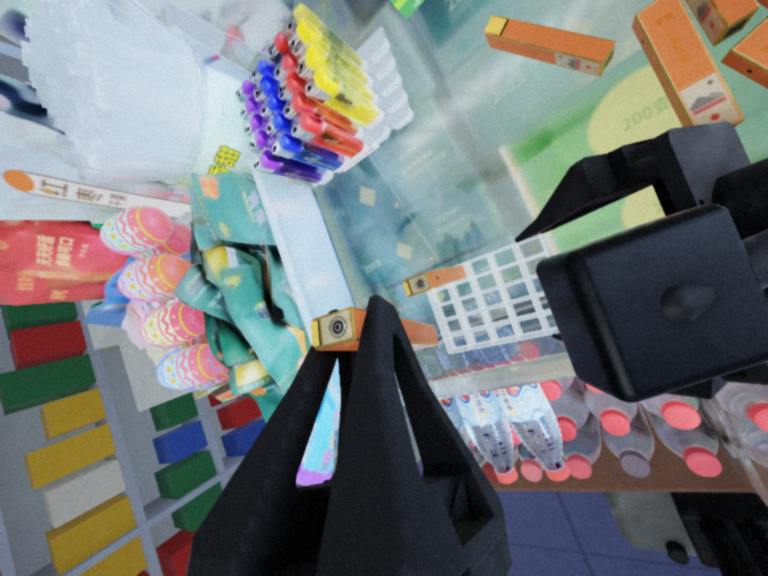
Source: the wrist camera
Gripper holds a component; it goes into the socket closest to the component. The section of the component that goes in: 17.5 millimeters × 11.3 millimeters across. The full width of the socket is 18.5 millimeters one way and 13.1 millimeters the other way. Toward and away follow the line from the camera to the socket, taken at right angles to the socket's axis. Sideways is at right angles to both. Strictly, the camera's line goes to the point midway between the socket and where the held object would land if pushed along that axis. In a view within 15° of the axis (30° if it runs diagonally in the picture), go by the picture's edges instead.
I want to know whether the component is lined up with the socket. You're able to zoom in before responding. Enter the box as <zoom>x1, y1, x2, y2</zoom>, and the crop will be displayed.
<zoom>380, 290, 490, 400</zoom>
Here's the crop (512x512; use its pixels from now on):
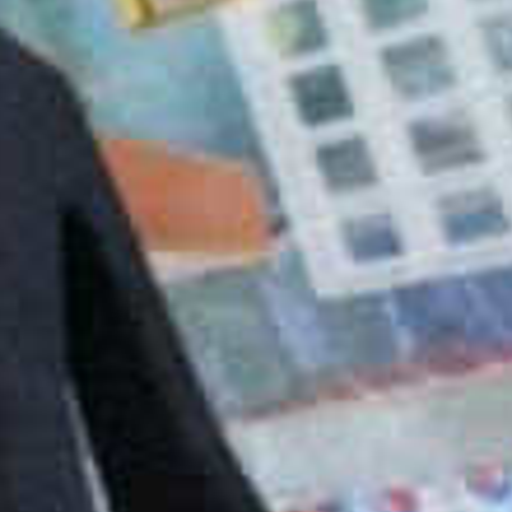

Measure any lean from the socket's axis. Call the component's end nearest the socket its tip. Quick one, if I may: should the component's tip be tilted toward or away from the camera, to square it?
Toward

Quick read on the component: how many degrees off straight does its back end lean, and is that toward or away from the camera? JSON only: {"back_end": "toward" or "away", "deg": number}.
{"back_end": "toward", "deg": 13}

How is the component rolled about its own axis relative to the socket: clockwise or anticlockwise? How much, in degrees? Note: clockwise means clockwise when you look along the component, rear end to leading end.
clockwise, 1 deg

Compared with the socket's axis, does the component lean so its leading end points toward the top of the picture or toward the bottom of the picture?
down

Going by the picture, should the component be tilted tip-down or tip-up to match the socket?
tip-up

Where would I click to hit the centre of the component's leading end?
(200, 225)

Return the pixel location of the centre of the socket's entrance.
(401, 80)

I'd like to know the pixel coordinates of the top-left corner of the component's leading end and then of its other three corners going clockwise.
(129, 195), (256, 164), (276, 256), (146, 284)

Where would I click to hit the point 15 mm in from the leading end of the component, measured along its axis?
(151, 220)

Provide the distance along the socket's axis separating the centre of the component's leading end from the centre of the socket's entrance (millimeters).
83 mm

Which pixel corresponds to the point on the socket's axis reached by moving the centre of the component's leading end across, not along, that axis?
(193, 201)

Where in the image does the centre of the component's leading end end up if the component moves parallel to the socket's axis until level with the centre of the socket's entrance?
(406, 96)
